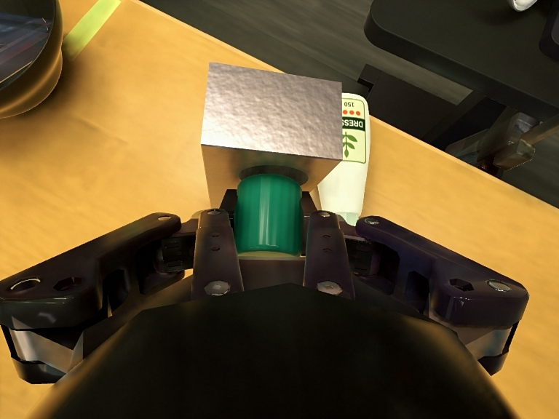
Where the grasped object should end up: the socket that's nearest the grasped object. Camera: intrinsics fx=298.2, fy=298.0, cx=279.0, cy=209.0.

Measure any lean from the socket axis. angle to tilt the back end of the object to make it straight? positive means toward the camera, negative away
-9°
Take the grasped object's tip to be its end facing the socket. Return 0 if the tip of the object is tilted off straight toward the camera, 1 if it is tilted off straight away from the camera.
1
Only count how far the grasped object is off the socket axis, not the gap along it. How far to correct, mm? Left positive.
-1.7 mm
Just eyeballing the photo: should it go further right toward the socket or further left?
It should go further right.
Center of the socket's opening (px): (273, 178)
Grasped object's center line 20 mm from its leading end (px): (268, 223)
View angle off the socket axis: 70°
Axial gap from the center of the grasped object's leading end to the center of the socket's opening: 5.2 mm
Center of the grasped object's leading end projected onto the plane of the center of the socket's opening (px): (270, 178)
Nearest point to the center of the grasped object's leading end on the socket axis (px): (273, 187)
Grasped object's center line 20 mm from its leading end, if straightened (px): (268, 224)
